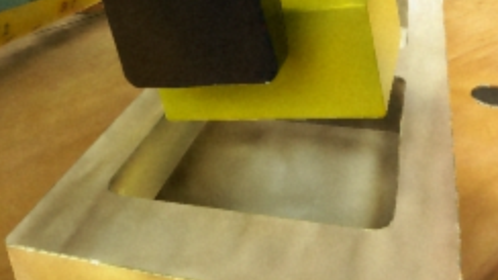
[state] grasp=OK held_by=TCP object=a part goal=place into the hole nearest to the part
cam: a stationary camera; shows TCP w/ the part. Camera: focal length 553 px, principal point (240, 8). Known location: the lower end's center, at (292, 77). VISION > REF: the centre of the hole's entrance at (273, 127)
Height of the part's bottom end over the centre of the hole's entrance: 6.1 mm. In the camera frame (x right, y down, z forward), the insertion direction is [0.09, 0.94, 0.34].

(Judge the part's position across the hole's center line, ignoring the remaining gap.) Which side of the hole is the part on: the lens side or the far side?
the far side
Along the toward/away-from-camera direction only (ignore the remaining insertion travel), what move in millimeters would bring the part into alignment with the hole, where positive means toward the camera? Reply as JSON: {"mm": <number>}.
{"mm": 4.7}
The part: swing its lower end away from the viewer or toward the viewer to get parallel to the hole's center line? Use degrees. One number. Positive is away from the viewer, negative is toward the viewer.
4
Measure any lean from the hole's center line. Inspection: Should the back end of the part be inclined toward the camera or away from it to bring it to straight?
The back end should be inclined 4° toward the camera.
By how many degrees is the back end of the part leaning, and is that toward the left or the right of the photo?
7°, toward the left.
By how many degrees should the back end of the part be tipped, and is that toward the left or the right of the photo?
7°, toward the right.
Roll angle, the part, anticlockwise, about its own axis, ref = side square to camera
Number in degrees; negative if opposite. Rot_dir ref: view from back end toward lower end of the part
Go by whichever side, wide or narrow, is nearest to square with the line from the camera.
-19
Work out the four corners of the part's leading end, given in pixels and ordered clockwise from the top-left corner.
(230, 49), (402, 37), (387, 119), (165, 123)
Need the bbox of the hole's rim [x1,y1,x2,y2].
[100, 64, 406, 236]
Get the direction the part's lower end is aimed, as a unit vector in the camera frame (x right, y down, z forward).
[0.20, 0.94, 0.27]
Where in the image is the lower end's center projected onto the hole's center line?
(270, 92)
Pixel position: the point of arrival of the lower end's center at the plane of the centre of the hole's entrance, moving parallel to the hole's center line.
(294, 110)
